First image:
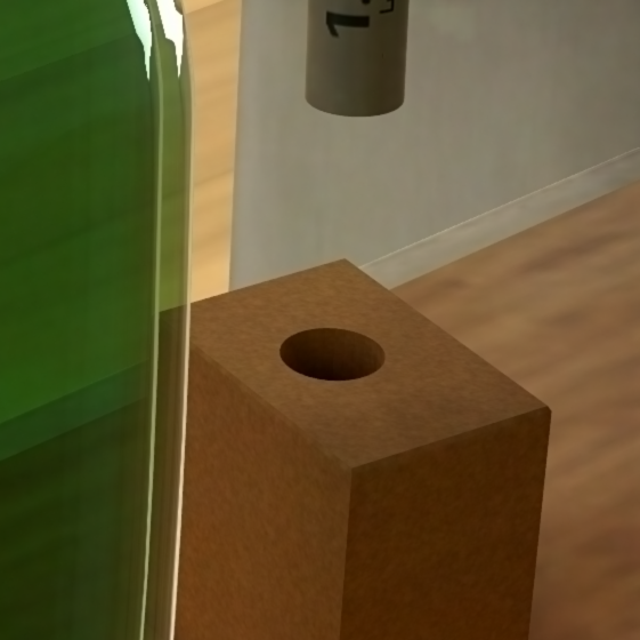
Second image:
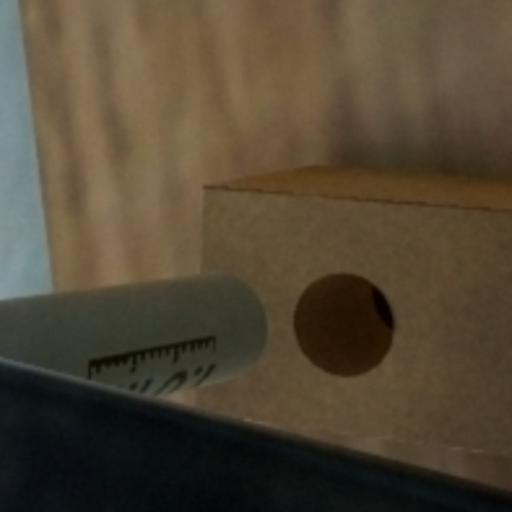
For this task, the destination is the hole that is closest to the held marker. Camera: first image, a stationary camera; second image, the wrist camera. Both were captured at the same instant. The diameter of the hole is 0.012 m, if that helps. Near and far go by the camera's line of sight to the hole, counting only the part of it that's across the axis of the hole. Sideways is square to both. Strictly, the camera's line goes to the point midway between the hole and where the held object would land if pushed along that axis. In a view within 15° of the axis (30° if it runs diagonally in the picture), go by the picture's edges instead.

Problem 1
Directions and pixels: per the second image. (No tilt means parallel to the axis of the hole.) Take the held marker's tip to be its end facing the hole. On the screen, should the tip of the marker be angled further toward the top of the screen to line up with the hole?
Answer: Yes
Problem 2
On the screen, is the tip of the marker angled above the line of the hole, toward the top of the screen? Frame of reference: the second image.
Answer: No
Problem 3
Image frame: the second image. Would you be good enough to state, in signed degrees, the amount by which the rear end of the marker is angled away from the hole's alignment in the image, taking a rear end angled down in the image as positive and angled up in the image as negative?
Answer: -4°
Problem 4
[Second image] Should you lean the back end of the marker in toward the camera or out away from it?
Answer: toward
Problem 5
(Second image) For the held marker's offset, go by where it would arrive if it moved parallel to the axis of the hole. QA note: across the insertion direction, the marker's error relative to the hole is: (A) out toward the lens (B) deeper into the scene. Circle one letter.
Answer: B
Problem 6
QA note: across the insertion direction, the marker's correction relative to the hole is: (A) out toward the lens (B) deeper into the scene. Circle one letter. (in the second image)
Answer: A
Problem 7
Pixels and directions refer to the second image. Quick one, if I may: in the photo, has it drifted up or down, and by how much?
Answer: Up, 4.7 mm
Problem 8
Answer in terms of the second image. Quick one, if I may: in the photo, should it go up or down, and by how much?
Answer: Down, 4.7 mm
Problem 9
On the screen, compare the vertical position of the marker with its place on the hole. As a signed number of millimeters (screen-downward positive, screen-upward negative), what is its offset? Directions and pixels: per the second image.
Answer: -4.7 mm
